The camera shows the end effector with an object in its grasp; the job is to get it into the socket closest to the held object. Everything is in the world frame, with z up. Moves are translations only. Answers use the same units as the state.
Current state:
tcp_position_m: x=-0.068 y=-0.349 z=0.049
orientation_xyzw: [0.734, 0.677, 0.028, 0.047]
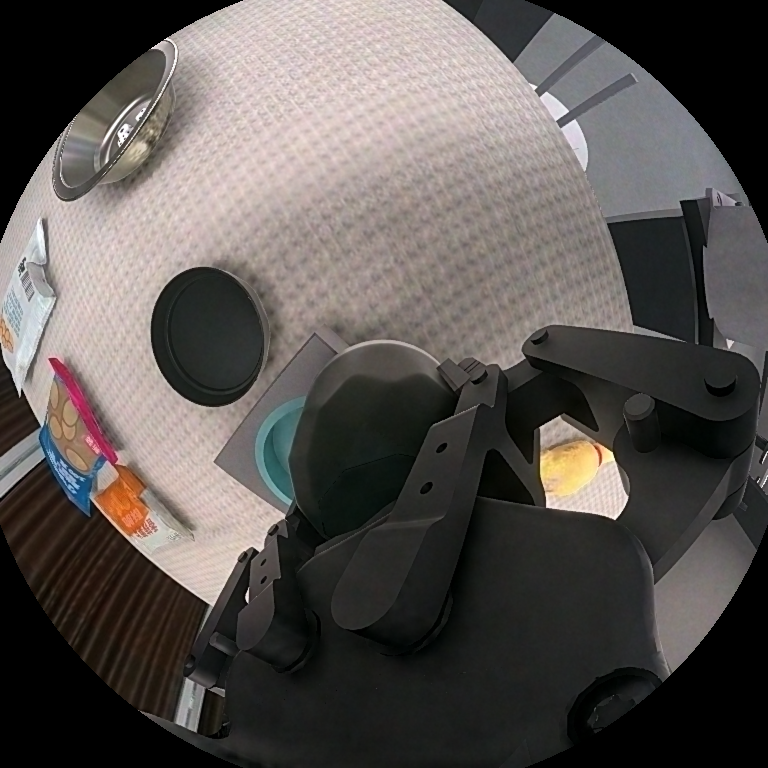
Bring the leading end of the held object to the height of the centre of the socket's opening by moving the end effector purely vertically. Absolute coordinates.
x=-0.068 y=-0.349 z=0.045

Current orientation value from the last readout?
[0.734, 0.677, 0.028, 0.047]

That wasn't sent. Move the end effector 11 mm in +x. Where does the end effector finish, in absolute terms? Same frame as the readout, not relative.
x=-0.057 y=-0.349 z=0.049
